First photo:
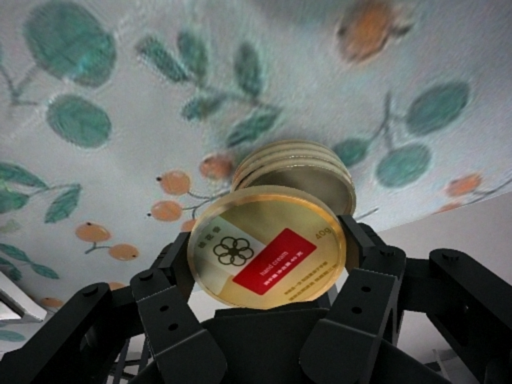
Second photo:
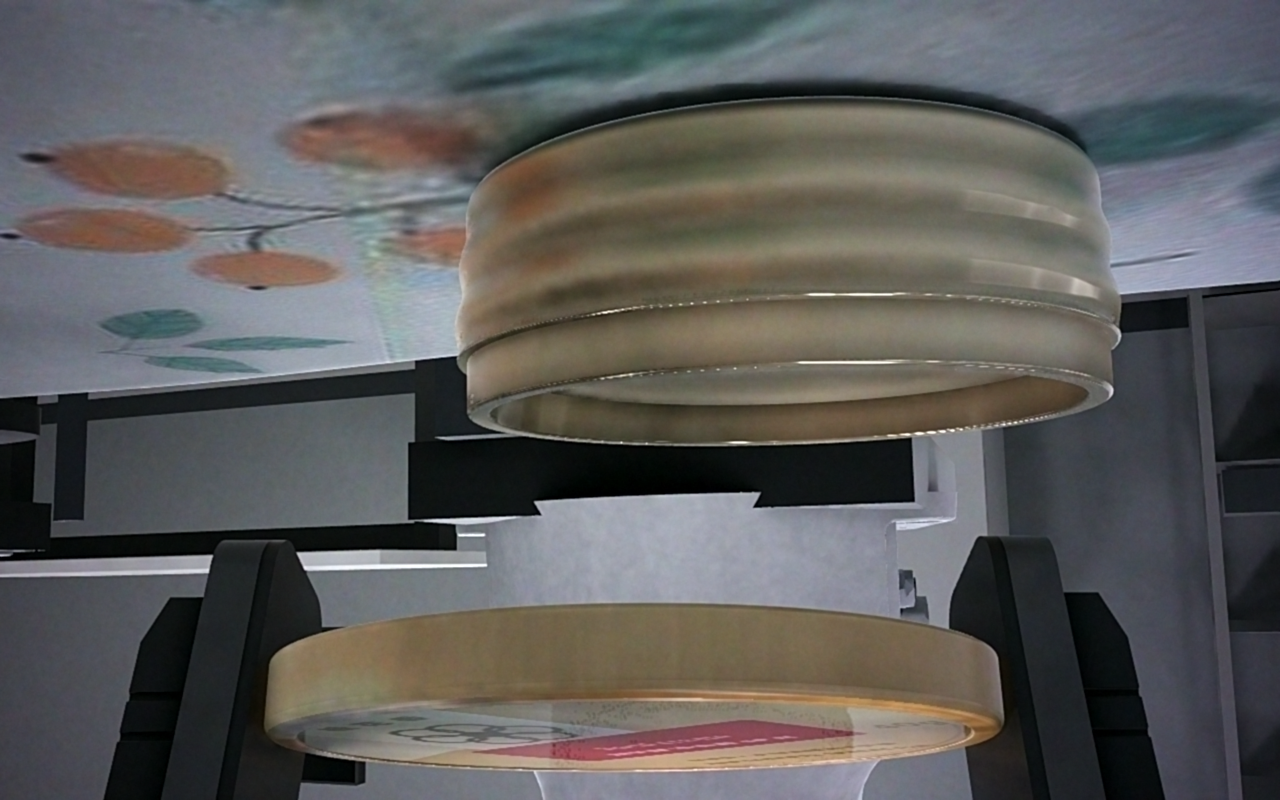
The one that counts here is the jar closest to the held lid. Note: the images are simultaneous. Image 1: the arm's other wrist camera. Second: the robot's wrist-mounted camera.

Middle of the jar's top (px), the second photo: (782, 414)
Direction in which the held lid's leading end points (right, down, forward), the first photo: [-0.02, -0.51, 0.86]
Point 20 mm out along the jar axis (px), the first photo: (299, 242)
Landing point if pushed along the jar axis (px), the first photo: (262, 209)
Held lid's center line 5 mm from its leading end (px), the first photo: (267, 258)

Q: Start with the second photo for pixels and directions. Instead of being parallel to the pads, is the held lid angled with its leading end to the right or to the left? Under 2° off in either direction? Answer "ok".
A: ok
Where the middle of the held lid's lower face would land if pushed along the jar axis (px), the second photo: (629, 409)

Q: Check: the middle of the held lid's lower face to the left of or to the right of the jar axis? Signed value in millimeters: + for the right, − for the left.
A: -17.0

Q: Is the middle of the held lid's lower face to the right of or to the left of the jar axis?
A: Left
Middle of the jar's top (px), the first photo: (293, 214)
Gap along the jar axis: 28.1 mm
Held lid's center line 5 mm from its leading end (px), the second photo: (634, 720)
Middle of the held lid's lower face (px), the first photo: (266, 251)
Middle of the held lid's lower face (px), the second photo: (634, 672)

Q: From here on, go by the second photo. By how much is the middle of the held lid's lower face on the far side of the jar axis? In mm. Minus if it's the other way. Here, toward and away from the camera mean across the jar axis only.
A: -8.4

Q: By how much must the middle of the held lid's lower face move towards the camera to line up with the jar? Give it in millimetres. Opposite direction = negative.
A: -8.4

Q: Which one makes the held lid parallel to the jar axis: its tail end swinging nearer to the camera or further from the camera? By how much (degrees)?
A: Further, 12.8°

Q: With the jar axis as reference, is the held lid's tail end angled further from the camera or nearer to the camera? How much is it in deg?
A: Nearer, 12.8°

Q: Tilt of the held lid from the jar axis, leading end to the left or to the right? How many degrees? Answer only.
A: 0.0°

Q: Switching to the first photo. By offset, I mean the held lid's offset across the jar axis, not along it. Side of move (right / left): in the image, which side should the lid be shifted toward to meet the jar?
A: Right

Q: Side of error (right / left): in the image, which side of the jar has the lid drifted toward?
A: Left

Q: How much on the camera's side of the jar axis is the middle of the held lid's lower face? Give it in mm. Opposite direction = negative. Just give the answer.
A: +8.2

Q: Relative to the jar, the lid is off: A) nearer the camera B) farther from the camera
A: A
